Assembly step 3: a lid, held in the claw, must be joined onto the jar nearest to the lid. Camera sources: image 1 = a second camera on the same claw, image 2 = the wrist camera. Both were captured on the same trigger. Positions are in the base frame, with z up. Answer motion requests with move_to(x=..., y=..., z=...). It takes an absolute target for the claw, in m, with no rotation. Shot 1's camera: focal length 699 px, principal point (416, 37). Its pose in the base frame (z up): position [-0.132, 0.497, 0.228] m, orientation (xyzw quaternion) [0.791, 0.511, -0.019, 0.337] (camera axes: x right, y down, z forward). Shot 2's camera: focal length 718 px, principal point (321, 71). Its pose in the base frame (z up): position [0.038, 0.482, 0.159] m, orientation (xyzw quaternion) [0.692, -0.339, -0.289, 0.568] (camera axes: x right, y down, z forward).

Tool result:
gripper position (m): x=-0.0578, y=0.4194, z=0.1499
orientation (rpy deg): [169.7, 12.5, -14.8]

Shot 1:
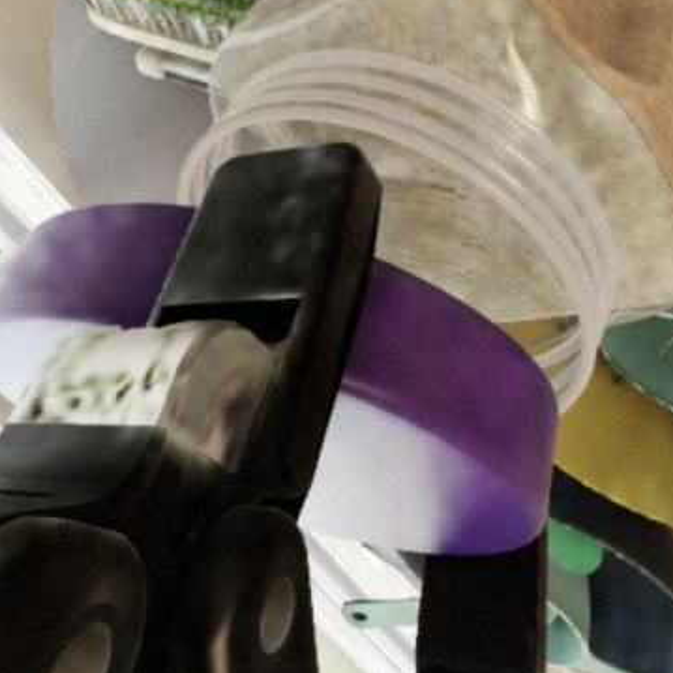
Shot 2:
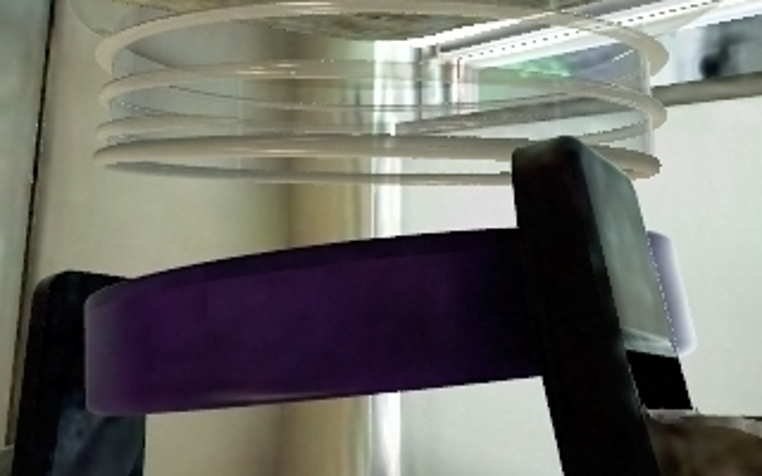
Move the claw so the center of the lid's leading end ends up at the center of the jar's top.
move_to(x=-0.0530, y=0.4253, z=0.1323)
